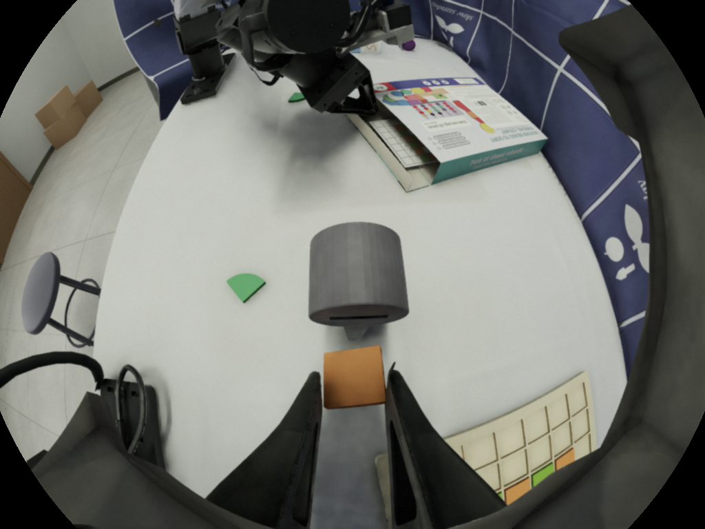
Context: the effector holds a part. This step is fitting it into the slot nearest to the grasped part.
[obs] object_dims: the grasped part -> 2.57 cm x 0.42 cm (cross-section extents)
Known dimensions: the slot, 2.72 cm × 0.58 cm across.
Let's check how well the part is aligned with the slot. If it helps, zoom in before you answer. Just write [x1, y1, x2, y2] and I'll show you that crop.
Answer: [310, 290, 440, 420]
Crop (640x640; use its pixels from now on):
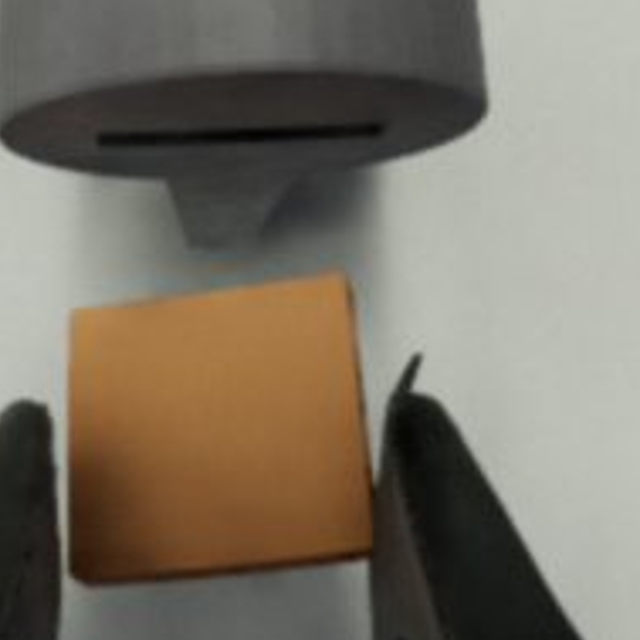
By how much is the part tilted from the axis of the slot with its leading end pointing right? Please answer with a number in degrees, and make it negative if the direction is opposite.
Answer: -1
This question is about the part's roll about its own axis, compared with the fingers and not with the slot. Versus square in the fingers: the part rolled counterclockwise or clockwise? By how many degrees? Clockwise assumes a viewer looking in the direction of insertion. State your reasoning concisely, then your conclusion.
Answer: Across its leading end, its midline runs from (74, 317) to (349, 277)
Square in the fingers, that would run from (67, 302) to (349, 293)
So it's rolled about 14° counterclockwise
So: 14° counterclockwise
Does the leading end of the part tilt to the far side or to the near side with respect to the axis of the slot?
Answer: Far side
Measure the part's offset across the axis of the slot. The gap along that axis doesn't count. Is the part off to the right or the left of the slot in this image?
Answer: The left
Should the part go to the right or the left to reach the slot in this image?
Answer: The right
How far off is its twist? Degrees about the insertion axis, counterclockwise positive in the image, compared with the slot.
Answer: +14
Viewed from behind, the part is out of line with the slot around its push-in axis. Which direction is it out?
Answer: Counterclockwise
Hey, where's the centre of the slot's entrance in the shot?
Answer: (241, 135)
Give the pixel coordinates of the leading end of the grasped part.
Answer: (209, 299)
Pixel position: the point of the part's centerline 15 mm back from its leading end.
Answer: (217, 453)
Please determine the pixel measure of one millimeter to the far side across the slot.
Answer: 2.3
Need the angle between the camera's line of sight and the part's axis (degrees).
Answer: 65
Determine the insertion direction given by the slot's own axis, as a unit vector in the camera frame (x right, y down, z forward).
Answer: [-0.04, -0.91, 0.41]
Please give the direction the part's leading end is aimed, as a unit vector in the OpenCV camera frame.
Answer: [-0.05, -0.71, 0.70]
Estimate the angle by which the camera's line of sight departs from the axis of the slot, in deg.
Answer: 78
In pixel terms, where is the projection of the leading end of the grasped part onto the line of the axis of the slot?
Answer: (249, 297)
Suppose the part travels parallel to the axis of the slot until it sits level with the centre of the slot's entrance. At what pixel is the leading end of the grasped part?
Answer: (202, 137)
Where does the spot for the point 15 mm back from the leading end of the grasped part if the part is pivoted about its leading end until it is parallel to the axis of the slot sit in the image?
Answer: (215, 462)
